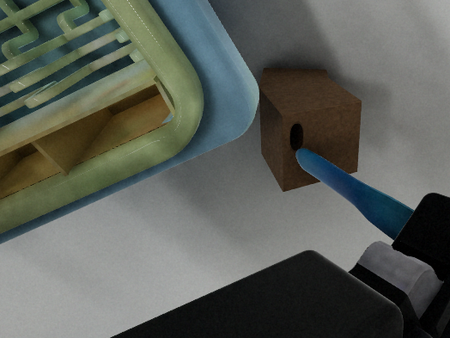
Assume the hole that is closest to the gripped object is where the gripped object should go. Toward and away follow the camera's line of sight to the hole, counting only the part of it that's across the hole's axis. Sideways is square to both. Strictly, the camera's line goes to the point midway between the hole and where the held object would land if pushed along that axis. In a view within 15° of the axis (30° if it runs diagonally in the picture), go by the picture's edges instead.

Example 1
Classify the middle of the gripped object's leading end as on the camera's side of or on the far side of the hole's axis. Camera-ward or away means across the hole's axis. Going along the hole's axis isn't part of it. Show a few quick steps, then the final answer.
Leading end at [297, 154], hole at [296, 137]
Gap along the axis ≈ 7.0 mm
Pushed straight in, it lands at [292, 147]
Its miss has a component of 5.8 px away from the camera
Scale that way ≈ 1.54 px/mm
Offset = 5.8 / 1.54 = 3.8 mm
=> far side
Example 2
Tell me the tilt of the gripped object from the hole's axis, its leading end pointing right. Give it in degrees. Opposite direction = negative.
-13
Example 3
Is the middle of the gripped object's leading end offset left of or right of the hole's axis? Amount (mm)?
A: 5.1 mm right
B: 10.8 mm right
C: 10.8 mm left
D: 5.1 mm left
D
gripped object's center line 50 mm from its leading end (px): [363, 197]
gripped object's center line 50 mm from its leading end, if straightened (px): [343, 216]
